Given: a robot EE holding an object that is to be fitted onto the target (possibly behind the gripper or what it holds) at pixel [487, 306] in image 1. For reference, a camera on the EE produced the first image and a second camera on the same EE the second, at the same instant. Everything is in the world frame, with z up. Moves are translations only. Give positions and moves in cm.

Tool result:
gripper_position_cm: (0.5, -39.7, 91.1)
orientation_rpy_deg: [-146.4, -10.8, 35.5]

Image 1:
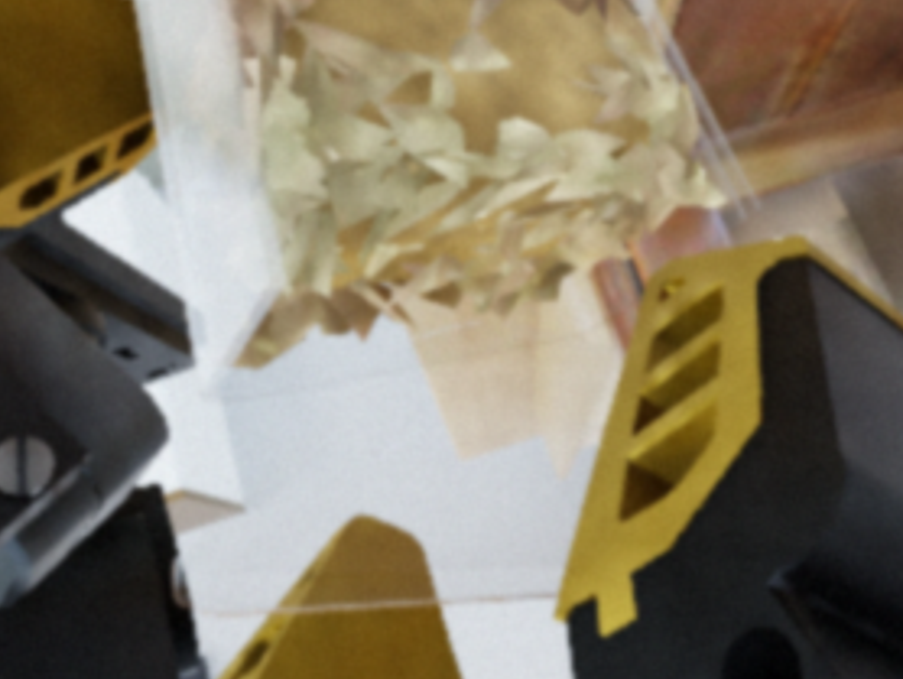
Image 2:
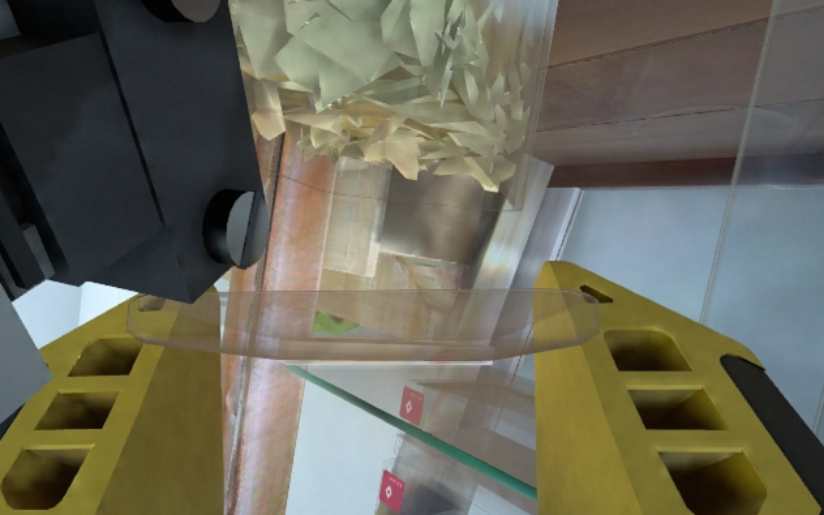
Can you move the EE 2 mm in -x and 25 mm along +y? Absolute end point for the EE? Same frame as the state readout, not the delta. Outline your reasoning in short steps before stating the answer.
Now at (0.5, -39.7, 91.1)
Move by (-0.2, 2.5, 0.0)
x: 0.5 - 0.2 = 0.3
y: -39.7 + 2.5 = -37.2
z: 91.1 + 0.0 = 91.1
So: (0.3, -37.2, 91.1)
